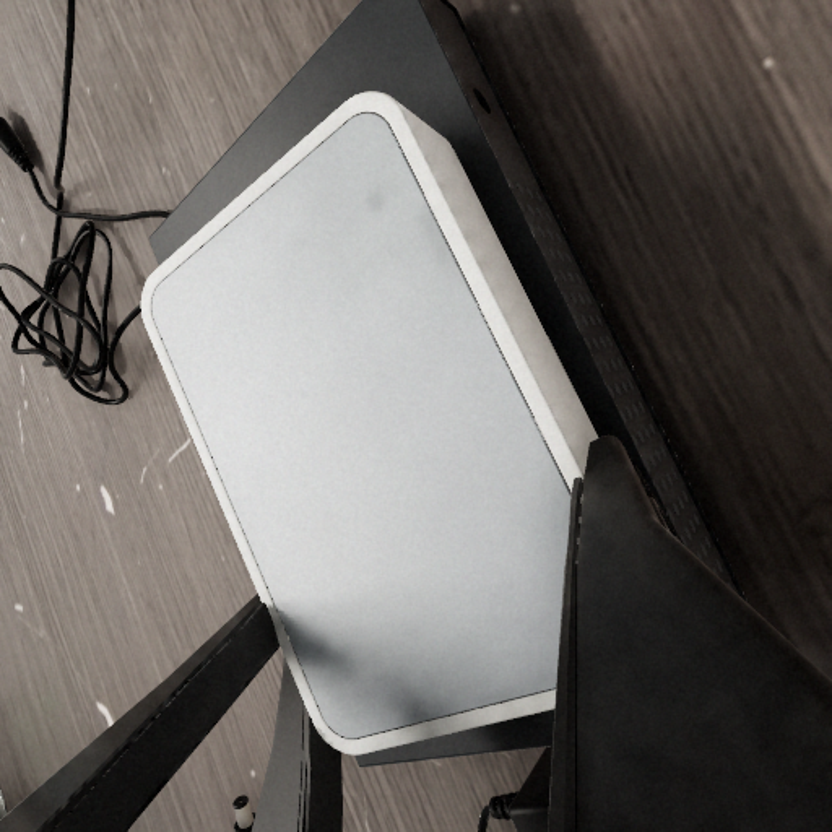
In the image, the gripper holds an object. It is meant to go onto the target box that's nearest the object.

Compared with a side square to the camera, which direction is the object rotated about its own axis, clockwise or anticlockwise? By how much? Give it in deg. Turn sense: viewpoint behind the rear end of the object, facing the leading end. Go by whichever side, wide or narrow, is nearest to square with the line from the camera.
11° anticlockwise
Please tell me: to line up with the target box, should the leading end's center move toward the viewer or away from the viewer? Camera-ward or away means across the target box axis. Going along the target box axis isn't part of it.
Away
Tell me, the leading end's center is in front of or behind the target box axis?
In front
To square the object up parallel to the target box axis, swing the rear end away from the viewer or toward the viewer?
Away
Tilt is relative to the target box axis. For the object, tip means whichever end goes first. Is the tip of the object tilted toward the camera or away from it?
away
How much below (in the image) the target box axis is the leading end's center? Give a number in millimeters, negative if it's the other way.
5.1
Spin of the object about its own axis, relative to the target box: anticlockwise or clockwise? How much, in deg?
1° anticlockwise
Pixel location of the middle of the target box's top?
(375,416)
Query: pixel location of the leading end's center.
(409,431)
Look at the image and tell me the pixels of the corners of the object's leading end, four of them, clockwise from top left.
(208,299), (437,115), (690,617), (384,702)
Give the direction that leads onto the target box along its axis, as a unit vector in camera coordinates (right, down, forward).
[0.54, -0.13, 0.83]
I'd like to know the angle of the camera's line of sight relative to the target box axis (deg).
37
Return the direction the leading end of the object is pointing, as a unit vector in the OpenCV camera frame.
[0.44, -0.10, 0.89]
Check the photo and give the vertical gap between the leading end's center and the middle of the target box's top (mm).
6.8
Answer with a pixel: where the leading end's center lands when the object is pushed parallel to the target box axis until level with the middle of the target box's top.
(426,426)
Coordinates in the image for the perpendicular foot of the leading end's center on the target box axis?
(357,420)
